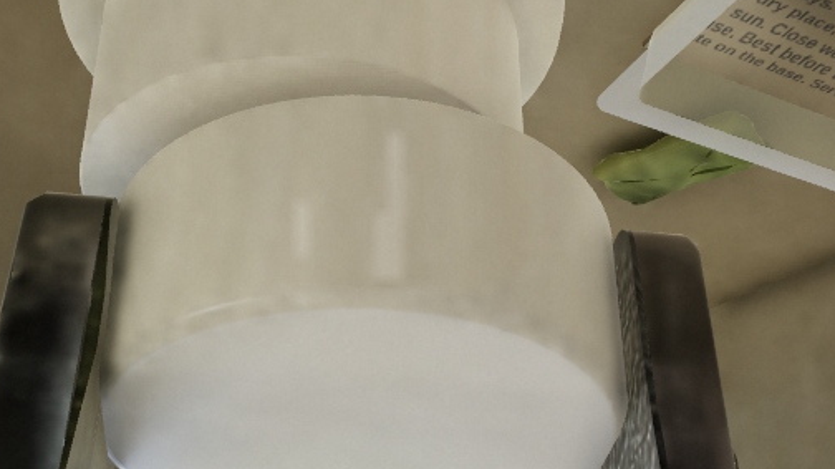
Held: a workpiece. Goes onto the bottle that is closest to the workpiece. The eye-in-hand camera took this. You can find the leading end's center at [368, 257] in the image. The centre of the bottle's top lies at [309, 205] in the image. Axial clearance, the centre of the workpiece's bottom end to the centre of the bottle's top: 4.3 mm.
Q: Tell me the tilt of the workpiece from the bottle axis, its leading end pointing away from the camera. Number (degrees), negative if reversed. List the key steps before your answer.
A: If it were straight, the workpiece would be seen about 58° from end-on
It's seen about 57° from end-on
Its tail end leans 58 - 57 = 1° towards the camera, so its leading end points away from the camera
Final answer: +1
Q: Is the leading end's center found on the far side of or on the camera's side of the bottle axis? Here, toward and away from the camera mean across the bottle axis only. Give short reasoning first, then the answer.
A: Leading end at [368, 257], bottle at [309, 205]
Gap along the axis ≈ 4.3 mm
Pushed straight on, it lands at [369, 219]
Its miss has a component of 12.2 px away from the camera
Scale that way ≈ 5.92 px/mm
Offset = 12.2 / 5.92 = 2.1 mm
Final answer: far side
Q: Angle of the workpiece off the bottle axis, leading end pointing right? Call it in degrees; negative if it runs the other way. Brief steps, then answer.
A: Leading end at [368, 257]
10 mm back along its center line: [366, 352]
If it were straight, that would be at [366, 354]
The difference has a component of 0.9 px left
At about 11.37 px/mm, that's 0.9 / 11.37 = 0.1 mm
Its tail end leans asin(0.1 / 10) = 1° that way, so its leading end points right
Final answer: +1
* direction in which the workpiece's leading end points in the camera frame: [-0.03, -0.83, 0.56]
